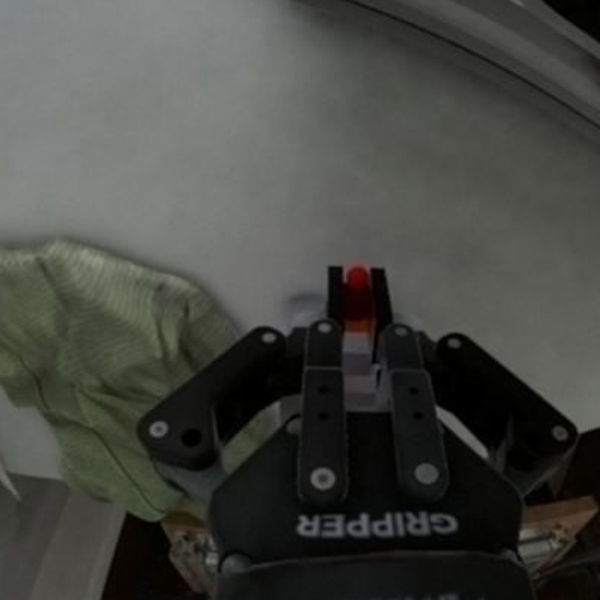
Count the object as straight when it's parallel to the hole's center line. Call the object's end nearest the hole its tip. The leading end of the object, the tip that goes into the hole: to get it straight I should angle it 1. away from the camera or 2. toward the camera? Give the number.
2
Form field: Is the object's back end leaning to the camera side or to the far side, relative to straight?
The back end leans 7° to the camera side.
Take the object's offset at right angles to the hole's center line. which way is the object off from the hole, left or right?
left
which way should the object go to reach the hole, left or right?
right
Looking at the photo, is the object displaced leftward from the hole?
Yes
